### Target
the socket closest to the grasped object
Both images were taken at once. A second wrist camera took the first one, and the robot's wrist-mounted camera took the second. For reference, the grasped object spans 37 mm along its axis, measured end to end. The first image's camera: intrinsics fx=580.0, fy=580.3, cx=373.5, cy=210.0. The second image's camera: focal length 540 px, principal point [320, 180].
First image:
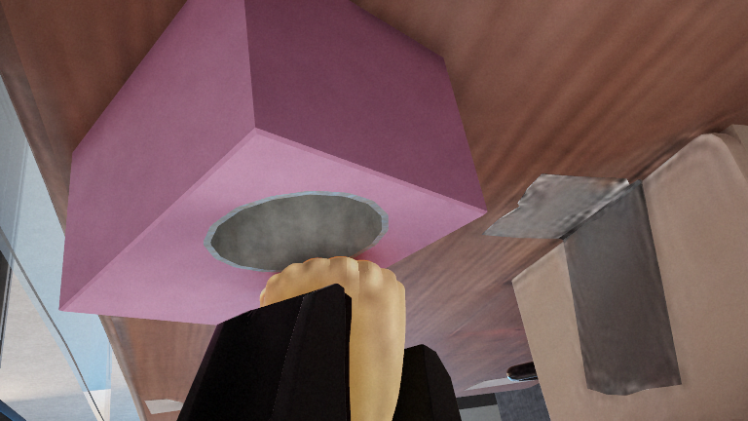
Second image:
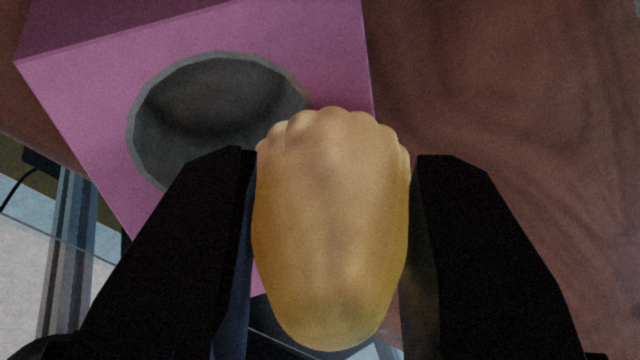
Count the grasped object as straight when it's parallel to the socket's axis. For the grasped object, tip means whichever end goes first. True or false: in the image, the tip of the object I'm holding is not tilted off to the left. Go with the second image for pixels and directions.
True
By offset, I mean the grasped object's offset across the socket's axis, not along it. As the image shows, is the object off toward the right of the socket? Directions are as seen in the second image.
Yes
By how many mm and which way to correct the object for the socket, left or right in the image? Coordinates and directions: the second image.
17.2 mm left
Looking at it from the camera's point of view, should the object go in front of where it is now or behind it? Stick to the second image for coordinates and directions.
front
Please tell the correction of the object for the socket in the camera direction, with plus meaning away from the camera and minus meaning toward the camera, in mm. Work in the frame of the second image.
-11.2 mm
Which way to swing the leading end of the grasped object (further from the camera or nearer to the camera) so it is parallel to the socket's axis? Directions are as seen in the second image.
Nearer
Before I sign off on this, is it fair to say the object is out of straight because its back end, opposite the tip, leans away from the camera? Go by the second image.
No
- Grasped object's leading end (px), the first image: [333, 295]
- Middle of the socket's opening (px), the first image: [298, 236]
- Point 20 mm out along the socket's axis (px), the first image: [310, 338]
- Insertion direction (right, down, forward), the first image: [-0.16, -0.88, 0.45]
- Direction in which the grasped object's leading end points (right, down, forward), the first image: [-0.06, -0.75, 0.66]
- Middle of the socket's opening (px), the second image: [223, 135]
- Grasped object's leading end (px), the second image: [328, 172]
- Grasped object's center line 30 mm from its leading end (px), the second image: [328, 296]
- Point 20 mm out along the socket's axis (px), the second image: [237, 211]
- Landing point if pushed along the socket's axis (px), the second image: [321, 153]
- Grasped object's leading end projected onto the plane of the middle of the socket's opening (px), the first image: [330, 271]
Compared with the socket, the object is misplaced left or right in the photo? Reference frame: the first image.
Right
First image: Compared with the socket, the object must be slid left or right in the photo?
Left
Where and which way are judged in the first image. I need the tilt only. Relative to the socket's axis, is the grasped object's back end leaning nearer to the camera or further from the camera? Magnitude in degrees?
Nearer, 13.9°
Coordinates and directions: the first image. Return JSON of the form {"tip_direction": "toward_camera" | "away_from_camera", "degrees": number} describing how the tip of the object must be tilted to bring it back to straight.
{"tip_direction": "toward_camera", "degrees": 13.9}
